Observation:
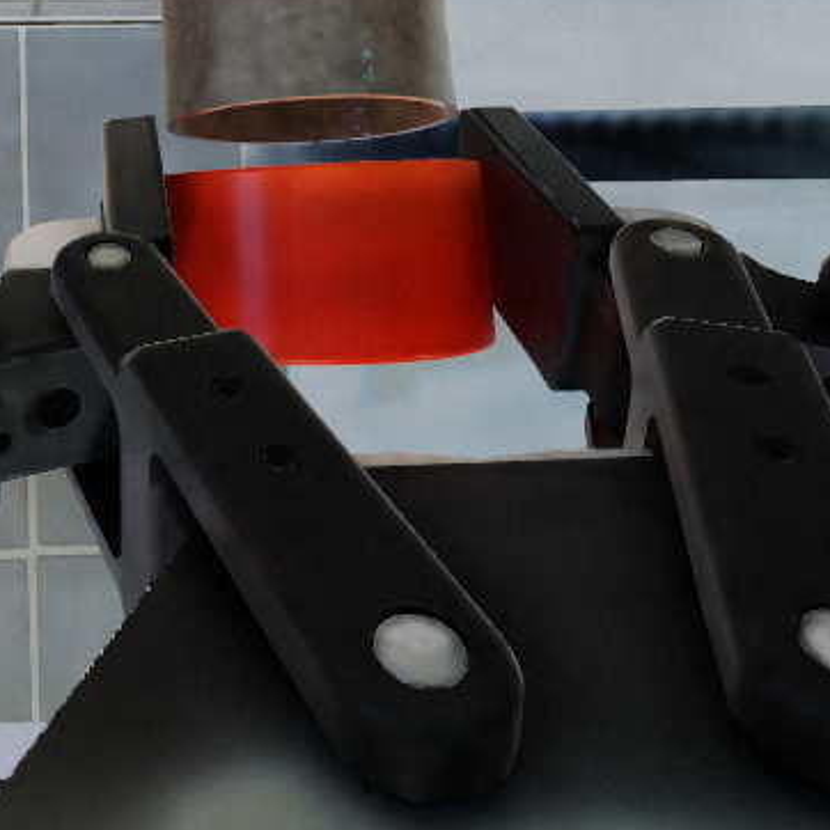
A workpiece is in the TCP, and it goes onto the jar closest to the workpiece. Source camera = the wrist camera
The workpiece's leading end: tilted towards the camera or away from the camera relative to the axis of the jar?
Towards

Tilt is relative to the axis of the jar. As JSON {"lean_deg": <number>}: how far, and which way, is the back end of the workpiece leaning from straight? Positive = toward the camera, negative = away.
{"lean_deg": -5.3}

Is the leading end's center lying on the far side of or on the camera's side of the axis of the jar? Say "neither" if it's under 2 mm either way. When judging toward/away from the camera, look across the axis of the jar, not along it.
Far side

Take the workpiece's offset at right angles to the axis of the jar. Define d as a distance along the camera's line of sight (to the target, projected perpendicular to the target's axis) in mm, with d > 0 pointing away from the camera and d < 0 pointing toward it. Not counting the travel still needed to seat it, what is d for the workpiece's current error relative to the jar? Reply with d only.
6

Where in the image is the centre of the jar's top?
(309, 122)

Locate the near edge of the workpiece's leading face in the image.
(311, 163)

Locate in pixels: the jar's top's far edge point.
(310, 143)

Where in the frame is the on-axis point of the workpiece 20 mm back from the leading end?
(323, 319)

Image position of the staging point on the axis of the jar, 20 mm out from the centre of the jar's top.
(320, 276)

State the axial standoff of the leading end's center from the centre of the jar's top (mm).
6 mm

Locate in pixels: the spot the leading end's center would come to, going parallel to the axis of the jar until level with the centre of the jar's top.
(309, 129)

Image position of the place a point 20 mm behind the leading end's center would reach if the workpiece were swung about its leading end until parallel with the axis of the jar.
(323, 320)
